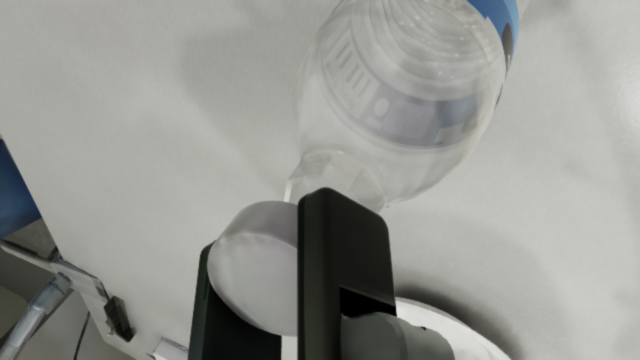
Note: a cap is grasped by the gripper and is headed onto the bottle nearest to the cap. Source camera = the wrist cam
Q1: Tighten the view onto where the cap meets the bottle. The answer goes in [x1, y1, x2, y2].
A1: [200, 100, 460, 360]
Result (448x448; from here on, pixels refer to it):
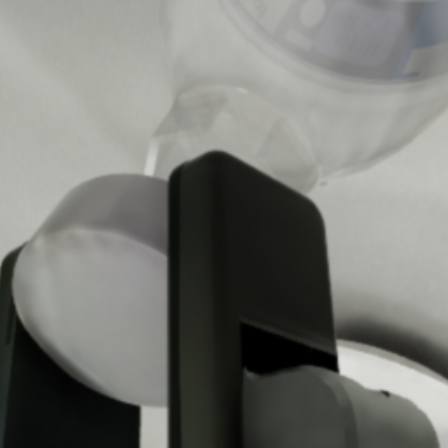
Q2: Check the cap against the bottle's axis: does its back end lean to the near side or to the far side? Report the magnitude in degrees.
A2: near side, 13 degrees
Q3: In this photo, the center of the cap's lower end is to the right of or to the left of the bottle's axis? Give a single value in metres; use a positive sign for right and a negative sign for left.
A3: -0.002
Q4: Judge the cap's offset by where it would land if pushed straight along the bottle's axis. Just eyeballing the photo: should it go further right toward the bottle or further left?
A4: It should go further right.
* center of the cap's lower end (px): [154, 262]
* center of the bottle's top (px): [216, 190]
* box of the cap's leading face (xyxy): [53, 169, 263, 344]
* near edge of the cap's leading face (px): [196, 189]
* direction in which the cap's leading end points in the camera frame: [0.32, -0.53, 0.79]
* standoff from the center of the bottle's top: 0.016 m
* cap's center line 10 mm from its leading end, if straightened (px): [118, 323]
